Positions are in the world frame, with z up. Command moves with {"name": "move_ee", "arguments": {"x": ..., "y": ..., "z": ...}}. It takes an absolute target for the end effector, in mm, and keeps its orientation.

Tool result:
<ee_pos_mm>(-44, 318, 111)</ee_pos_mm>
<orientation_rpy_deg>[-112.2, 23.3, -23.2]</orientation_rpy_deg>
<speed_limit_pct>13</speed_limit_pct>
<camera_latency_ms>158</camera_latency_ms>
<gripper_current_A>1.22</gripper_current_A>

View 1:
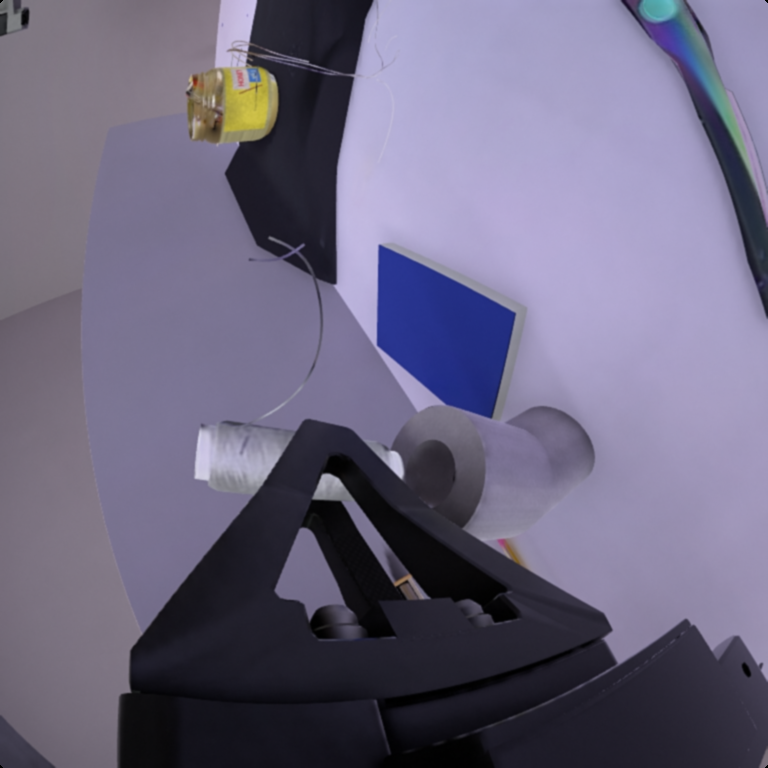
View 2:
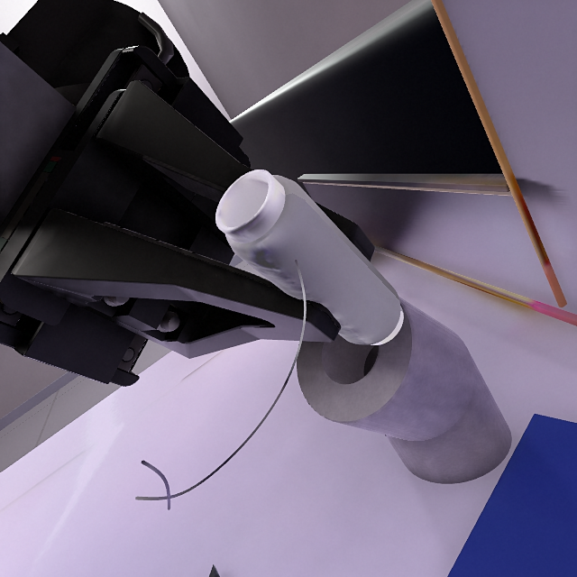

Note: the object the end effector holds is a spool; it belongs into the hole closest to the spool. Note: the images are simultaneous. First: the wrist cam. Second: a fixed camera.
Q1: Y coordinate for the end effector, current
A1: 318
